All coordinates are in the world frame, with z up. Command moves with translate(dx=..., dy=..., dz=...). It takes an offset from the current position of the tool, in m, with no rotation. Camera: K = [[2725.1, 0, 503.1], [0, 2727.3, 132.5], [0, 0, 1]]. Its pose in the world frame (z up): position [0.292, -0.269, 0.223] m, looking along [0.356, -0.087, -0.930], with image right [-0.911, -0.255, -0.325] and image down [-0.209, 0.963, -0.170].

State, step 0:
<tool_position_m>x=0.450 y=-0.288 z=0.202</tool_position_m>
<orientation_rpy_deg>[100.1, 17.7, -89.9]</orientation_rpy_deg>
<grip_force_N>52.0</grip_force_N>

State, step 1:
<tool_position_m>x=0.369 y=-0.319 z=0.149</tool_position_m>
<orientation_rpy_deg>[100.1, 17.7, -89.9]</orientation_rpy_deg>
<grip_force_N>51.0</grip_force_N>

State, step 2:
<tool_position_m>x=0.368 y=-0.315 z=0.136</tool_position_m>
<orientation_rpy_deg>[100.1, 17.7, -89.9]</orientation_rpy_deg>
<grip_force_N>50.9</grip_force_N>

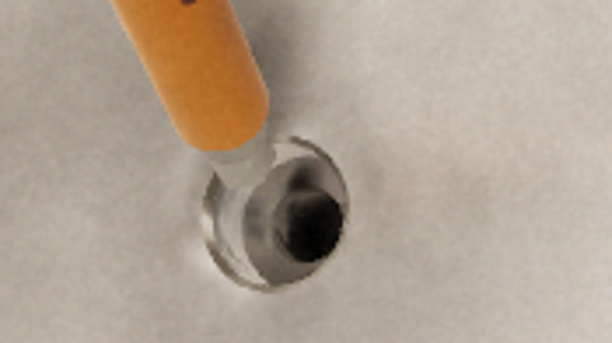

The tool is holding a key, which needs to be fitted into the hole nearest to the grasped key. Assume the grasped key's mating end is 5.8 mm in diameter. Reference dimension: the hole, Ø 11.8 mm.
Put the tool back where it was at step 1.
translate(dx=0.001, dy=-0.004, dz=0.013)
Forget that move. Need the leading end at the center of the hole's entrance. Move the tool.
translate(dx=-0.002, dy=0.003, dz=-0.003)
